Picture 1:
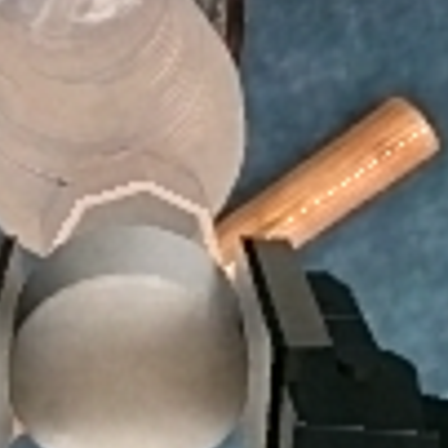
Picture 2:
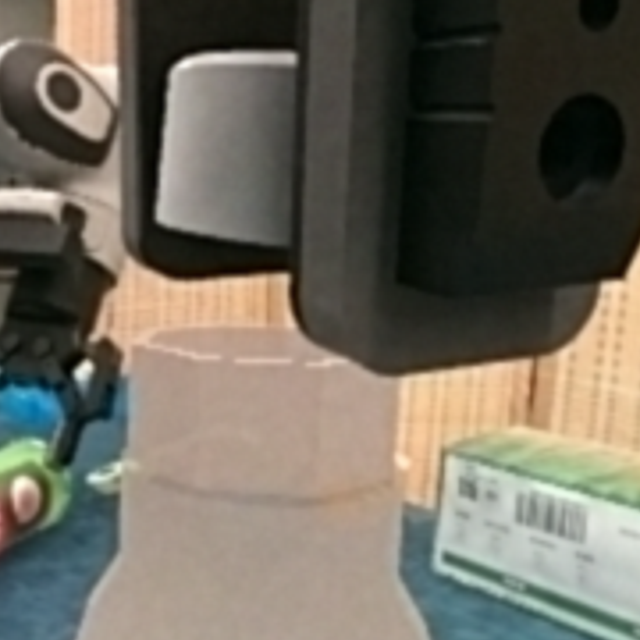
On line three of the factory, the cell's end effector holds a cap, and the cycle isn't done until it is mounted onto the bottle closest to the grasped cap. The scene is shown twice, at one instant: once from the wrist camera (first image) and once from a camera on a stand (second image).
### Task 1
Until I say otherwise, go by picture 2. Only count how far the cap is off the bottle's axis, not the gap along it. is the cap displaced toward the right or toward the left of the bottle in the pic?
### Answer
toward the right
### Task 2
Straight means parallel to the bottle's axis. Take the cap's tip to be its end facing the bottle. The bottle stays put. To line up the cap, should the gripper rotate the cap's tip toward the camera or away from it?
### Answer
Rotate the tip 3° toward the camera.
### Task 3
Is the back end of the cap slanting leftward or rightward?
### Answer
It slants rightward.
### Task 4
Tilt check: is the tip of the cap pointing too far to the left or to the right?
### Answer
left
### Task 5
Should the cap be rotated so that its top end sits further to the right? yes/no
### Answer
no
